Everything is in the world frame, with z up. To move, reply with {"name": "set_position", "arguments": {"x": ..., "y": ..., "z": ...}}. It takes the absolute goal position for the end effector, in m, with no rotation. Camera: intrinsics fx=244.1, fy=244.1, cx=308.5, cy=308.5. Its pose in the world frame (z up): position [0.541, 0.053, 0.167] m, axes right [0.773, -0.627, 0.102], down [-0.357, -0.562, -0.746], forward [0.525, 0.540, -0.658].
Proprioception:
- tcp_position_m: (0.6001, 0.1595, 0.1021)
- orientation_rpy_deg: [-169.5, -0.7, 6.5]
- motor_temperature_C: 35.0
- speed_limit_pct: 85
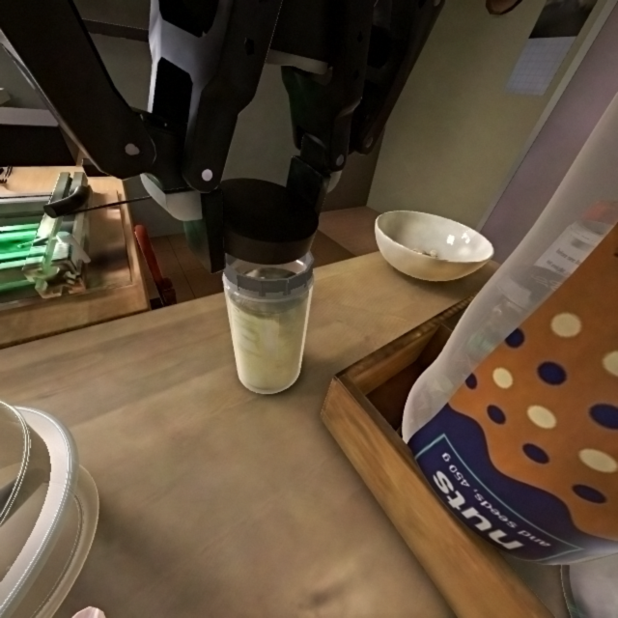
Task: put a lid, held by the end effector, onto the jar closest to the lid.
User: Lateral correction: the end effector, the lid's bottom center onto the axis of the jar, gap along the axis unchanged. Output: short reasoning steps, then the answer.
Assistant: Now at (0.6001, 0.1595, 0.1021)
Move by (0.0008, -0.0065, 0.0000)
x: 0.6001 + 0.0008 = 0.6009
y: 0.1595 - 0.0065 = 0.1530
z: 0.1021 + 0.0000 = 0.1021
So: {"name": "set_position", "arguments": {"x": 0.6009, "y": 0.1530, "z": 0.1021}}
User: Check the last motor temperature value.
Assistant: 35.0 C
